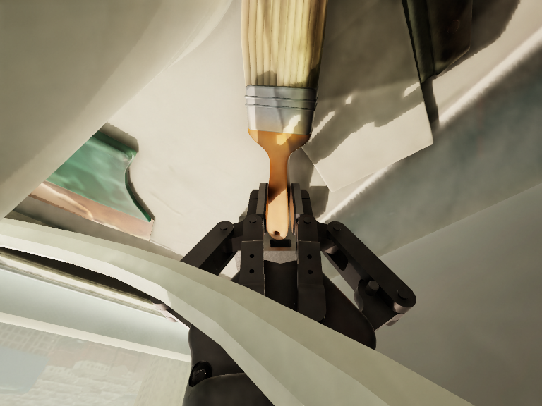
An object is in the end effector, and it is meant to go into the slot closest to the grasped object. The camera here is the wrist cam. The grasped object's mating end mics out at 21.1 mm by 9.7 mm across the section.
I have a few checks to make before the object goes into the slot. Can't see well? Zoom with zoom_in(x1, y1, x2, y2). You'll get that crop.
zoom_in(240, 160, 340, 260)
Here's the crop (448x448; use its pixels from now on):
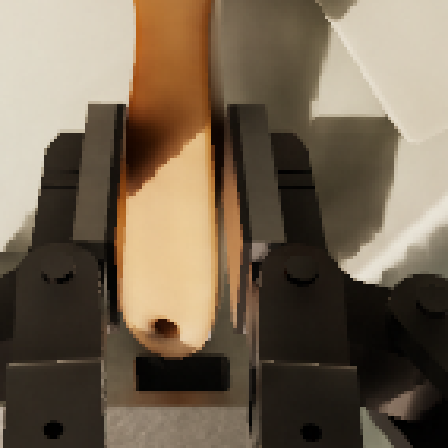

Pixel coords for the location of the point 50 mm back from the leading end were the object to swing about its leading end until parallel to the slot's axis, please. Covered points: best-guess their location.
(172, 177)

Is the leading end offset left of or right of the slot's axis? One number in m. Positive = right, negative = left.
-0.0023

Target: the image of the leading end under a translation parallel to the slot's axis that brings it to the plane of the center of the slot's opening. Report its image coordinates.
(171, 347)

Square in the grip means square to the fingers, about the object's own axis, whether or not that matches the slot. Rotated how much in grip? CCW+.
-14°

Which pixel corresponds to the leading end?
(171, 343)

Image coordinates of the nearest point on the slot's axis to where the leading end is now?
(181, 370)

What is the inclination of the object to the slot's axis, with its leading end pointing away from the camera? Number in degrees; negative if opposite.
3

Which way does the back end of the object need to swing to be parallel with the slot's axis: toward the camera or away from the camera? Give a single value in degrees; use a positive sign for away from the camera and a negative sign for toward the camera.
3

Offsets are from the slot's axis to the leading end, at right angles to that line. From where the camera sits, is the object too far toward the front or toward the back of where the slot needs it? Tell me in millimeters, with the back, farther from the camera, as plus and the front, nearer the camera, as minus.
+7.5 mm

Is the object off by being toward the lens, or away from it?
Away from the lens, 7.5 mm.

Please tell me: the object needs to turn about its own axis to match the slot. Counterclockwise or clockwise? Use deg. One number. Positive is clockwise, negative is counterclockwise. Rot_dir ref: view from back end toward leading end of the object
-15

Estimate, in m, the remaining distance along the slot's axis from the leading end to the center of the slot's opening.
0.0011 m

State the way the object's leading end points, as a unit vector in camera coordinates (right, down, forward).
[0.02, 0.72, 0.69]

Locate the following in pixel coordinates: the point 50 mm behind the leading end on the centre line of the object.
(171, 186)
